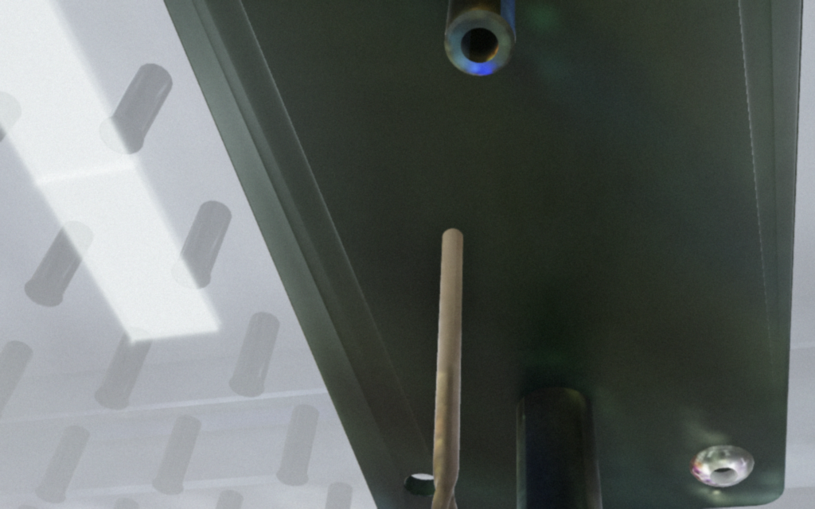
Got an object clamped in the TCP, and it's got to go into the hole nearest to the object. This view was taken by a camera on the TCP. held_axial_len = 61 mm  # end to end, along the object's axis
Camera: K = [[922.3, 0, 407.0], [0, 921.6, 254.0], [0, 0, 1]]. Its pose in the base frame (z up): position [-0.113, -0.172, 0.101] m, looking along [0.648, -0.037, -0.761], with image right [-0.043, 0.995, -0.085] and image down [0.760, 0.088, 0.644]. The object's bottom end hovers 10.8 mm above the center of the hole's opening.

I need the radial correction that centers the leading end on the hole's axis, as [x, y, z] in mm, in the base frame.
[-14.8, 0.9, 0.0]
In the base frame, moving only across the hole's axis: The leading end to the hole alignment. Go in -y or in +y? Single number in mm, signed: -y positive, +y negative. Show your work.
Move right ≈ 1.3 mm, along [-0.03, 1.00, 0.00]
Move away from the camera ≈ -14.7 mm, along [1.00, 0.03, 0.00]
y: 1.3 × 1.0 + -14.7 × 0.03 = 0.9 mm
Answer: -0.9
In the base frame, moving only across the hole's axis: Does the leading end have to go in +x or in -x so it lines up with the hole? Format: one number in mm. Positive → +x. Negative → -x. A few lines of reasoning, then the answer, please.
Move right ≈ 1.3 mm, along [-0.03, 1.00, 0.00]
Move away from the camera ≈ -14.7 mm, along [1.00, 0.03, 0.00]
x: 1.3 × -0.03 + -14.7 × 1.0 = -14.7 mm
Answer: -14.7
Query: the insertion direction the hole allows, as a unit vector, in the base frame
[0.00, 0.00, -1.00]
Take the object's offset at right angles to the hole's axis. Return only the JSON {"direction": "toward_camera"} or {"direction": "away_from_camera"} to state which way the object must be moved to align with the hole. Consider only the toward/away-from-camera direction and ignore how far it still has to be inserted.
{"direction": "toward_camera"}
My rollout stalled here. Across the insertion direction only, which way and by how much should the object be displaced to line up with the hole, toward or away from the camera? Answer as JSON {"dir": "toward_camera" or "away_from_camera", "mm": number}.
{"dir": "toward_camera", "mm": 14.7}
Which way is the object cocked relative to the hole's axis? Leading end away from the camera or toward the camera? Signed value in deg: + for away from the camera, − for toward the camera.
-3
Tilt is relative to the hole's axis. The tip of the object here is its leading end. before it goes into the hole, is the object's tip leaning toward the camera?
yes
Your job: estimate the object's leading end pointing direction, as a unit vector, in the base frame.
[-0.05, -0.03, -1.00]
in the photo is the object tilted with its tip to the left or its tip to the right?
left
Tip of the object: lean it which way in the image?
Right
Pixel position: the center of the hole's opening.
(479, 45)
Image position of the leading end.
(452, 234)
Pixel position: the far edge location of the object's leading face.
(452, 242)
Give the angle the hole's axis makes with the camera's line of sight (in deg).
27°
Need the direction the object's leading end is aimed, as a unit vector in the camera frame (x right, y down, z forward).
[0.05, -0.69, 0.73]
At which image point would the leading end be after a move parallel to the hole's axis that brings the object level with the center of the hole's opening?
(457, 170)
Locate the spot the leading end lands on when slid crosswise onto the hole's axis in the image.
(476, 104)
